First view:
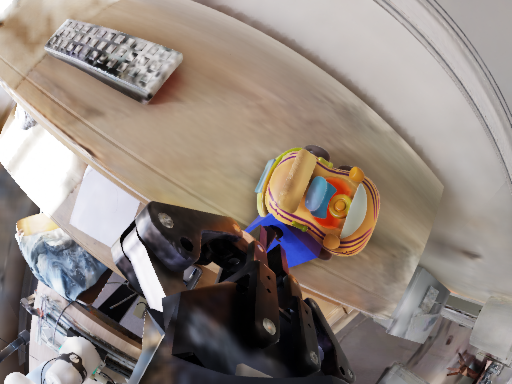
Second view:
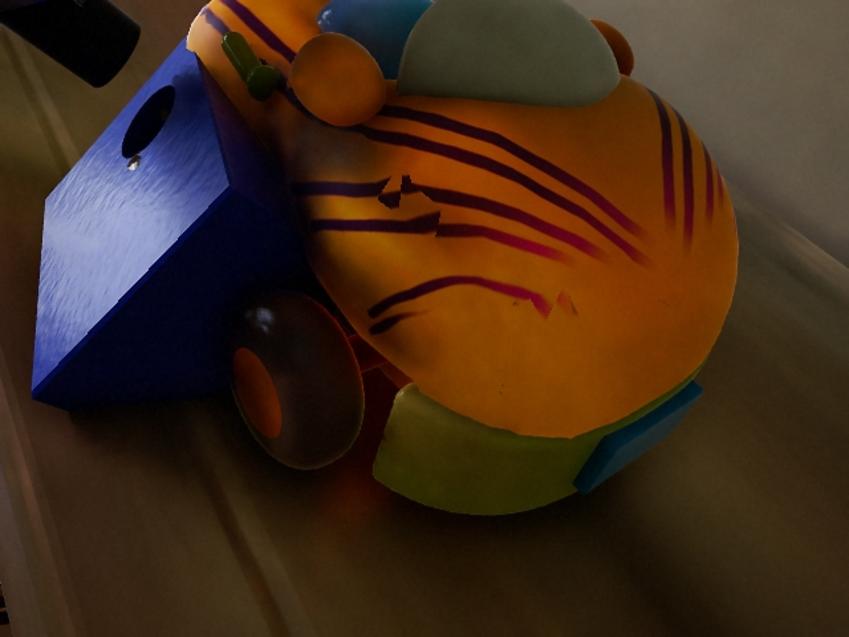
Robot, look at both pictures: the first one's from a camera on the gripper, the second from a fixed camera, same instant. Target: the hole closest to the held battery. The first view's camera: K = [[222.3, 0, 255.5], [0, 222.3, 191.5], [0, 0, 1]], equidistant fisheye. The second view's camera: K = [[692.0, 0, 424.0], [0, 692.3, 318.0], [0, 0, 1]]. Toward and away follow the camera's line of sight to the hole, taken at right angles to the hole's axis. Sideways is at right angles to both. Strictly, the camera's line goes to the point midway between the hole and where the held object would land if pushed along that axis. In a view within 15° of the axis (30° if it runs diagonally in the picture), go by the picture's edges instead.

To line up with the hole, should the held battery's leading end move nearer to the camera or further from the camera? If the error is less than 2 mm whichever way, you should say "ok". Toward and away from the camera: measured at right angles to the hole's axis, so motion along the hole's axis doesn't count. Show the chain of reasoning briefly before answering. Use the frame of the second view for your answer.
The second view: leading end at [118, 56], hole at [147, 121]
The first view: leading end at [268, 232], hole at [274, 232]
Let g be the gap along the axis, d the offset away from the second view's camera, and s the offset downward in the second view
s ≈ -6.5 mm
In the second view it looks 9.9 mm out along the axis: 0.95 g + 0.3 d + 0.01 s = 9.9
In the first view it looks -4.4 mm across the axis (right is positive): -1.0 d = -4.4
Solving: g = 9.1 mm, d = 4.4 mm
Final answer: nearer
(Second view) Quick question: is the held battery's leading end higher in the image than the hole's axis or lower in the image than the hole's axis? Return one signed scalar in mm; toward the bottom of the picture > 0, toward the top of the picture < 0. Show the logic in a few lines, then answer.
Leading end at [118, 56], hole at [147, 121]
Gap along the axis ≈ 9.0 mm
Pushed straight in, it lands at [161, 88]
Its miss has a component of 34.7 px toward the top of the picture
Scale that way ≈ 5.32 px/mm
Offset = 34.7 / 5.32 = 6.5 mm
Final answer: -6.5
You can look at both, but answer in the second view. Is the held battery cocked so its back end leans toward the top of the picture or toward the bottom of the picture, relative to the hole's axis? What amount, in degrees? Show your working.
Leading end at [118, 56]
10 mm back along its center line: [65, 17]
If it were straight, that would be at [65, 18]
The difference has a component of 0.3 px toward the top of the picture
At about 5.85 px/mm, that's 0.3 / 5.85 = 0.1 mm
Its back end leans asin(0.1 / 10) = 1° that way, so its leading end points toward the bottom of the picture
Final answer: 1° up
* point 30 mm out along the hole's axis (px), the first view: [259, 257]
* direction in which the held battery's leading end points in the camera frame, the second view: [0.60, 0.41, 0.69]
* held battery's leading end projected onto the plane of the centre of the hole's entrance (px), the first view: [272, 225]
